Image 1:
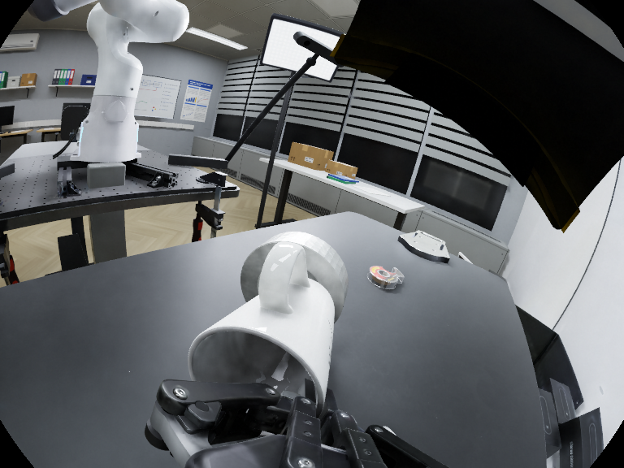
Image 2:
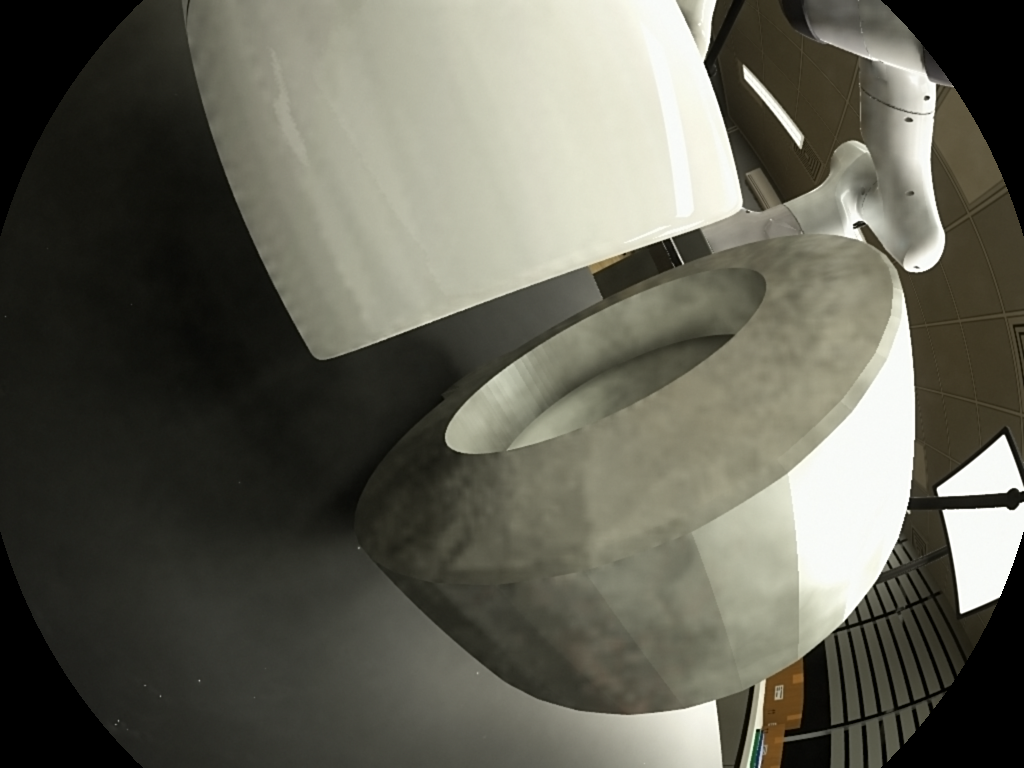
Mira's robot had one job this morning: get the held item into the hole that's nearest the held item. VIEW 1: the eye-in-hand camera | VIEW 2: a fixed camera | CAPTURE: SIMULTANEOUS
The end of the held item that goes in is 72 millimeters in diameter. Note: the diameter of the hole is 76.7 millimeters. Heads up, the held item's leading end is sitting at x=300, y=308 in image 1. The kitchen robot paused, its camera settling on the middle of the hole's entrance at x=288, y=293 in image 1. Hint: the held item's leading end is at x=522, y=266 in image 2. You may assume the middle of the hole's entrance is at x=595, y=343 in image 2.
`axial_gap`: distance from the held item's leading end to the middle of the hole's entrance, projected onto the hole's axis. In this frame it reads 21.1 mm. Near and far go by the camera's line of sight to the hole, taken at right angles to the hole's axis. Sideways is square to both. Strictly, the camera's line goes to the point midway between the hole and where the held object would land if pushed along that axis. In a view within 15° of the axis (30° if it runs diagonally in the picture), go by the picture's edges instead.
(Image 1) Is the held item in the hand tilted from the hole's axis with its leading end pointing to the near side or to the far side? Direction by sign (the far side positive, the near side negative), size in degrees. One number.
11

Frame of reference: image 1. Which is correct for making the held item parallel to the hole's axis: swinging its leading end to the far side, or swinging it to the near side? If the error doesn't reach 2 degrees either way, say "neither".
Near side

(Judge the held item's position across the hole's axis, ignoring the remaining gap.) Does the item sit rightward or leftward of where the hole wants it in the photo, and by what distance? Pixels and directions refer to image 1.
Rightward, 18.8 mm

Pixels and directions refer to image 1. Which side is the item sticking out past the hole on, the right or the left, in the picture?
right
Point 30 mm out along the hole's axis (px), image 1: x=278, y=308
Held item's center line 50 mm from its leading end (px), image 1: x=286, y=331
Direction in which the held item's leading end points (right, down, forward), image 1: [0.19, -0.10, 0.98]
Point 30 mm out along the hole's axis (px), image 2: x=527, y=222
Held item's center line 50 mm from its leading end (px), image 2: x=420, y=22
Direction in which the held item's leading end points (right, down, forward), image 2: [0.35, 0.88, 0.33]
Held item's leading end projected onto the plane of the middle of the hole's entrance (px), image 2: x=585, y=378
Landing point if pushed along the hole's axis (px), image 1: x=306, y=298
